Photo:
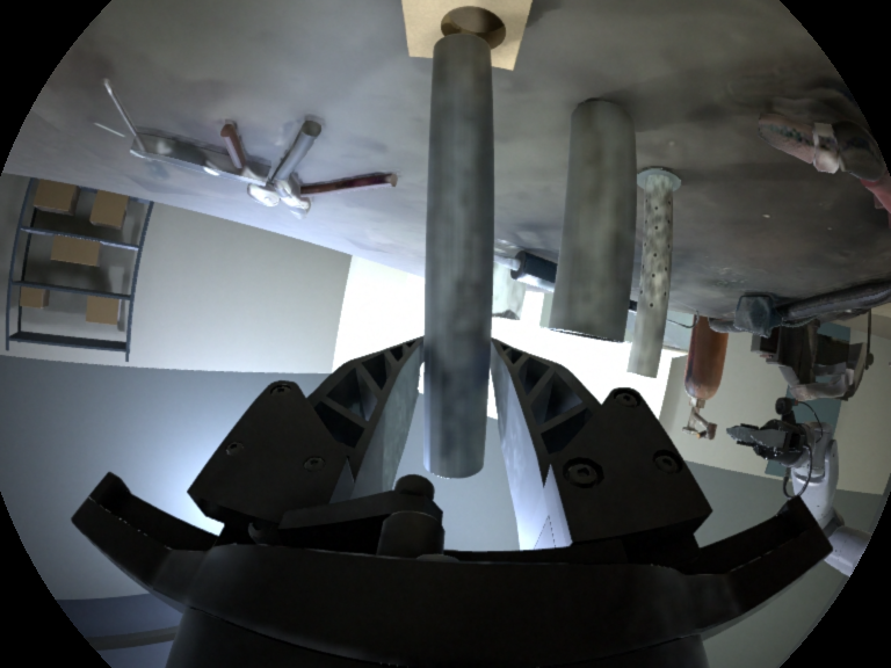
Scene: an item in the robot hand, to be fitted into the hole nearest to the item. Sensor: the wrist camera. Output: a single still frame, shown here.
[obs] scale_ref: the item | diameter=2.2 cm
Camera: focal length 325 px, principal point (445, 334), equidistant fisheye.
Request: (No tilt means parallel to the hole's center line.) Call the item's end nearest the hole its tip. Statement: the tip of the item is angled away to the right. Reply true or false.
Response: false

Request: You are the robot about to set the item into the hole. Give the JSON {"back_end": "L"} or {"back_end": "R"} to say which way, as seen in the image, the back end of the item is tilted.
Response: {"back_end": "R"}

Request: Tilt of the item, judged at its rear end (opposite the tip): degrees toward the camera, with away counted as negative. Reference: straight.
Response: -5.1°

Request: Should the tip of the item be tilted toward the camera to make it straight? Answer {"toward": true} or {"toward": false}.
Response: {"toward": false}

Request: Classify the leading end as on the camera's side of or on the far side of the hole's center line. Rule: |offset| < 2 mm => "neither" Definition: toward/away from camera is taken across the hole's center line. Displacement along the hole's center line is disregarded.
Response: Far side

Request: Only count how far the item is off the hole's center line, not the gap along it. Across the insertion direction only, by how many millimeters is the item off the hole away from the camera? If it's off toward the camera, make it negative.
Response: +8 mm

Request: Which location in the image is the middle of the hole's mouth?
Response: (473, 30)

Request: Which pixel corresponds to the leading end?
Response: (462, 50)

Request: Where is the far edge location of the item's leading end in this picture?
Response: (457, 66)

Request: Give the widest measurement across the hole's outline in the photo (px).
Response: 66

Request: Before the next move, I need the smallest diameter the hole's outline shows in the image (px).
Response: 44

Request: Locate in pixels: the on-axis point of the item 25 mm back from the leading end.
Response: (461, 98)

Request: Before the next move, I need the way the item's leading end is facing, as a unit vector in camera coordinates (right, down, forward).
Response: [0.02, -0.99, -0.14]

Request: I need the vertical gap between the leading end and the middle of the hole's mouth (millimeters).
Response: 6

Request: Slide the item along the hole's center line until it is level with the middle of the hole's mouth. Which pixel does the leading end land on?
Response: (464, 41)

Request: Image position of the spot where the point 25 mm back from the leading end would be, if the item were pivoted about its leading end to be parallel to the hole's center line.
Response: (450, 93)

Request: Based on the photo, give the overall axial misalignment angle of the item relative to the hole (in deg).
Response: 10.9
